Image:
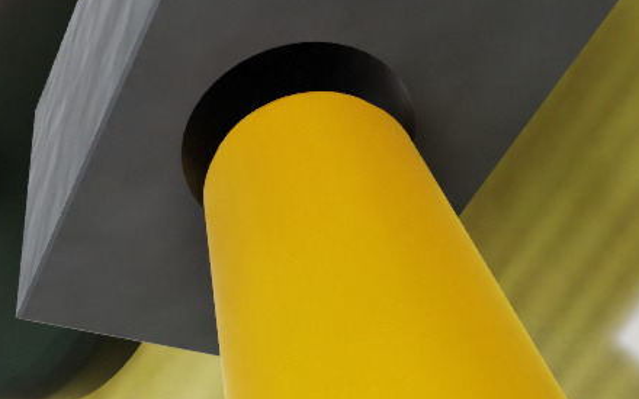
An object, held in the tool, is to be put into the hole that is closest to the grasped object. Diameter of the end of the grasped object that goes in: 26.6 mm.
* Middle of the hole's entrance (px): (300, 147)
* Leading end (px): (306, 173)
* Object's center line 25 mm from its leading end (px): (360, 334)
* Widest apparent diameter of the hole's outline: 239 px
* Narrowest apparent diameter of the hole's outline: 189 px
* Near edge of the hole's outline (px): (265, 50)
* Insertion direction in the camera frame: [-0.17, -0.57, 0.80]
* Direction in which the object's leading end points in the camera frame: [-0.15, -0.56, 0.81]
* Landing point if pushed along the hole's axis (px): (303, 164)
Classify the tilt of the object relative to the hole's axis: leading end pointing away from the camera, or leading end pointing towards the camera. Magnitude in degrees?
Away, 1.2°
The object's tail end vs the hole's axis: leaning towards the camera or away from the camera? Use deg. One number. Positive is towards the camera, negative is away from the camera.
1.2
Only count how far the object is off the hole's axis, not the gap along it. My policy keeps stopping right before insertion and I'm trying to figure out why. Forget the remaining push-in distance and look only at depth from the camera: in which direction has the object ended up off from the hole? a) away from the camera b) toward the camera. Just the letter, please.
a
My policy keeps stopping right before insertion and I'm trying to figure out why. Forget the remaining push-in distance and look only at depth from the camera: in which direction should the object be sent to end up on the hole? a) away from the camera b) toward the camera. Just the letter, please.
b
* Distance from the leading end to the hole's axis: 2.5 mm
